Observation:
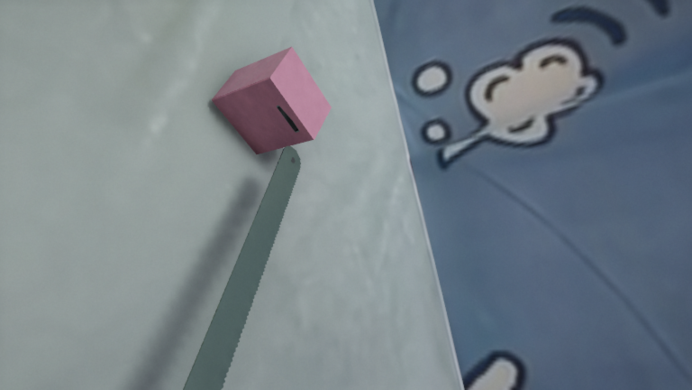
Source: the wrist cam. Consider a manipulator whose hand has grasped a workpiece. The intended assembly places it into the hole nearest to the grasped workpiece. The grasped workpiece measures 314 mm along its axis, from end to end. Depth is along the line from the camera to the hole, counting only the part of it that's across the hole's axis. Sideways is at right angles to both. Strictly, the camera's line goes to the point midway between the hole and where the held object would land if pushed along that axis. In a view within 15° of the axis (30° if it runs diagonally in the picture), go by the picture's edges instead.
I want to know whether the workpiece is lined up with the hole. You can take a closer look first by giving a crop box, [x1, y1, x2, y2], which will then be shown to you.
[230, 80, 370, 220]
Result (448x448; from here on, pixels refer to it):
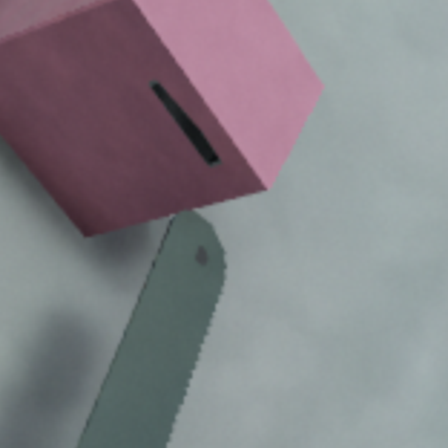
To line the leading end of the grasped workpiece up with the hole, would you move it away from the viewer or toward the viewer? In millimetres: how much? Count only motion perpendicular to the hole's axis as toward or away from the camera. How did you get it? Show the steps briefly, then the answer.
Leading end at [209, 225], hole at [186, 123]
Gap along the axis ≈ 7.5 mm
Pushed straight in, it lands at [230, 187]
Its miss has a component of 32.3 px away from the viewer
Scale that way ≈ 5.2 px/mm
Offset = 32.3 / 5.2 = 6.2 mm
Answer: toward, 6.2 mm
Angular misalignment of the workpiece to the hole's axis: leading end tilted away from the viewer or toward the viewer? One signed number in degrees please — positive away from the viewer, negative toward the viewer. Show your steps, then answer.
Leading end at [209, 225]
20 mm back along its center line: [168, 331]
If it were straight, that would be at [148, 335]
The difference has a component of 12.0 px toward the viewer
At about 4.85 px/mm, that's 12.0 / 4.85 = 2.5 mm
Its back end leans asin(2.5 / 20) = 7° that way, so its leading end points away from the viewer
Answer: 7
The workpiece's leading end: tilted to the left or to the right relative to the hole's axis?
left
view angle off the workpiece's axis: 43°
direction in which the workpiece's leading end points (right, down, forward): [0.17, -0.70, 0.69]
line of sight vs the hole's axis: 47°
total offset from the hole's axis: 11.0 mm
